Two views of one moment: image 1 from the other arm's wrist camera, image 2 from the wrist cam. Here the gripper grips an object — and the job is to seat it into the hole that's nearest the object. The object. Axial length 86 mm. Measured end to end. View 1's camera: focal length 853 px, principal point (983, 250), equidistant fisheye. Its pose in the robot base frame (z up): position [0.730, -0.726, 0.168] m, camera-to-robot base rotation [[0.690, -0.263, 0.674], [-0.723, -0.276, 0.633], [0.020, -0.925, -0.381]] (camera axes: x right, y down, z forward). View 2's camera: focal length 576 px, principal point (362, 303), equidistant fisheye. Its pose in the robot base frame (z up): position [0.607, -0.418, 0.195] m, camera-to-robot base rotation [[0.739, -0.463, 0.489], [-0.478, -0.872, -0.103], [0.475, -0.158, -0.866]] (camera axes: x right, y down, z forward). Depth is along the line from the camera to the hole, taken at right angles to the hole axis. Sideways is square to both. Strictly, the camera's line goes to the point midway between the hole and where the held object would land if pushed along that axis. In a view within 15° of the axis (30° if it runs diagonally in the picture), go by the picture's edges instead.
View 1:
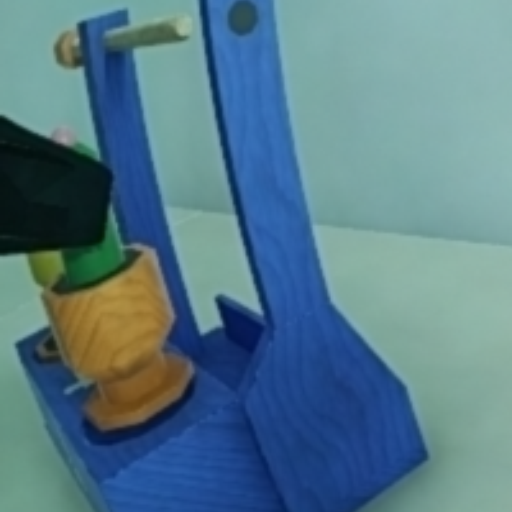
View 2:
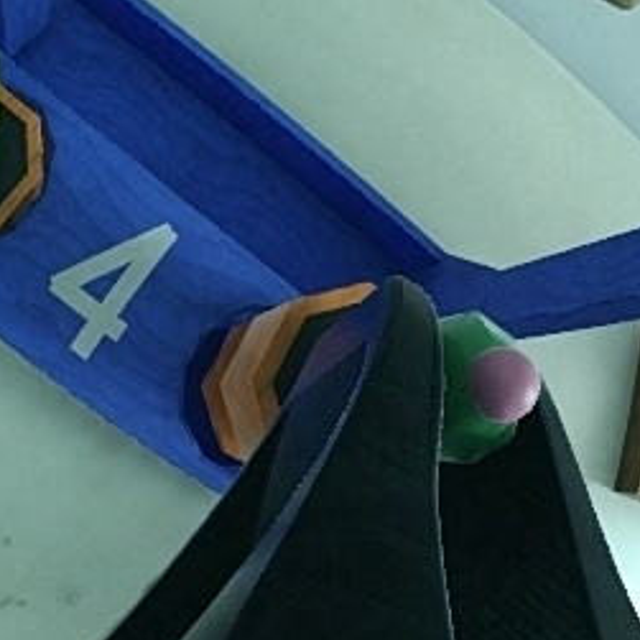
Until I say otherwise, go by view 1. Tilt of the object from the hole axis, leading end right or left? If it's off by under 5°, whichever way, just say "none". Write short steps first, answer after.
Leading end at (139, 395)
50 mm back along its center line: (88, 245)
If it were straight, that would be at (89, 245)
The difference has a component of 0.7 px left
At about 2.92 px/mm, that's 0.7 / 2.92 = 0.2 mm
Its rear end leans asin(0.2 / 50) = 0° that way
So: none
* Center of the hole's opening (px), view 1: (137, 404)
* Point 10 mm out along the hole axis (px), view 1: (126, 376)
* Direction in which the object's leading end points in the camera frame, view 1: [-0.02, 0.92, 0.38]
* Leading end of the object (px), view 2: (283, 395)
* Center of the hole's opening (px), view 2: (269, 396)
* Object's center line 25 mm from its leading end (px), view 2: (324, 393)
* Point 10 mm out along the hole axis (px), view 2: (282, 396)
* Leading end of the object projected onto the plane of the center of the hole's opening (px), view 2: (279, 395)
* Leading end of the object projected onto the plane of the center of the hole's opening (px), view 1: (143, 404)
